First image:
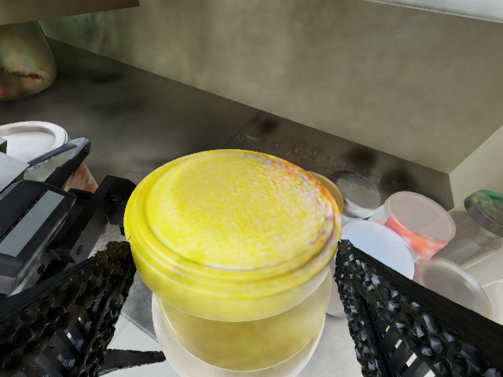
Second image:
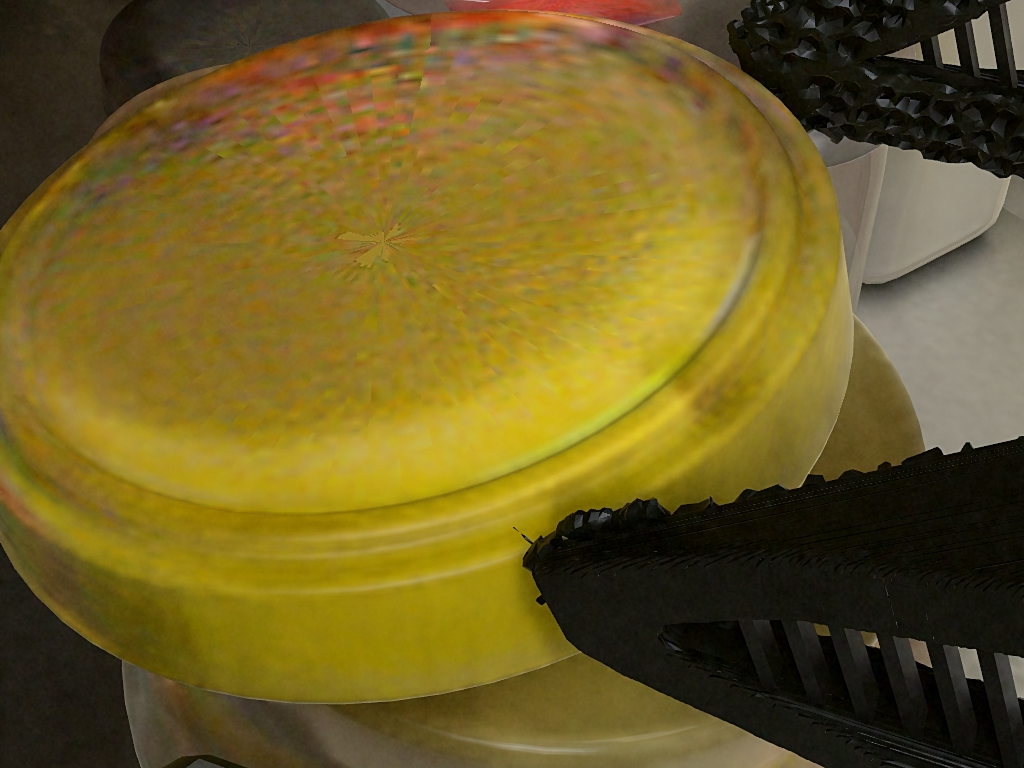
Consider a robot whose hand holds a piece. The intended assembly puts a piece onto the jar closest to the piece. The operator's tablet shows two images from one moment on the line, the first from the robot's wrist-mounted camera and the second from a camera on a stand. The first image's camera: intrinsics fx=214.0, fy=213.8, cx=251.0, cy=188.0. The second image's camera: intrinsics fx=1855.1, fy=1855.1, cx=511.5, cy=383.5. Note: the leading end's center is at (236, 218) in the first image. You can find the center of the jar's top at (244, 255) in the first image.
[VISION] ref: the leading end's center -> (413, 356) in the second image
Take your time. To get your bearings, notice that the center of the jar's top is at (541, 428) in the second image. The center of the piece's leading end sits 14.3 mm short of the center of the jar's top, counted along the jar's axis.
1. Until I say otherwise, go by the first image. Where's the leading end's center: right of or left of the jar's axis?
Left
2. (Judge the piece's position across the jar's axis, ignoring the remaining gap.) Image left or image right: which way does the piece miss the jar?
Image left
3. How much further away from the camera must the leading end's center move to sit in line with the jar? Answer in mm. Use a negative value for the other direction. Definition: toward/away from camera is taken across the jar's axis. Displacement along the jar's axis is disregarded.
-17
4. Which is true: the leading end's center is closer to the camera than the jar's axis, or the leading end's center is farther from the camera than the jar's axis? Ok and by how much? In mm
17 mm farther
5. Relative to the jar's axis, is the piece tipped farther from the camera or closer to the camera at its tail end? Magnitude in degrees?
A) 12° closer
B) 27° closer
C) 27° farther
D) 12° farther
D
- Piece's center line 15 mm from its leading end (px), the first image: (237, 200)
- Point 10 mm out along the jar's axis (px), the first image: (244, 247)
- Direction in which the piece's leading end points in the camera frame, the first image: [-0.09, 0.80, 0.59]
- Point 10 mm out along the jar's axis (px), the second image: (544, 380)
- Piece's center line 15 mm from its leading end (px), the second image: (390, 271)
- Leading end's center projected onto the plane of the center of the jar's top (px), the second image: (414, 426)
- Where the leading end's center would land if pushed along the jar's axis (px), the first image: (235, 230)
